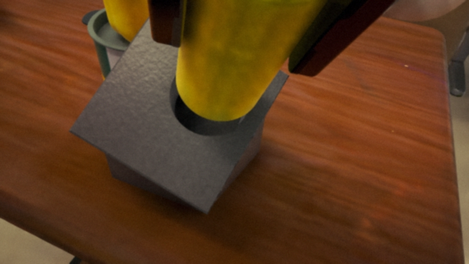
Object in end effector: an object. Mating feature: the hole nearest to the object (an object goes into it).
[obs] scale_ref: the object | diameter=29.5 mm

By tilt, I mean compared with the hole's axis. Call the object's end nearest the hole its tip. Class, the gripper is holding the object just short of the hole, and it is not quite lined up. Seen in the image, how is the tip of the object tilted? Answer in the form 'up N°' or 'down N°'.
down 11°
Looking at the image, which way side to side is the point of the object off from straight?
Left
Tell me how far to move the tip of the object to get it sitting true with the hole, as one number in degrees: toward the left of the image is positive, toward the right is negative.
-6°
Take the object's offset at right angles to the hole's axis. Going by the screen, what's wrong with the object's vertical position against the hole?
It's high
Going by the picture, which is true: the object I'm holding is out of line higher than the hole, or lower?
higher
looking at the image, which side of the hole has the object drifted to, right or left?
right
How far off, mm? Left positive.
-2 mm
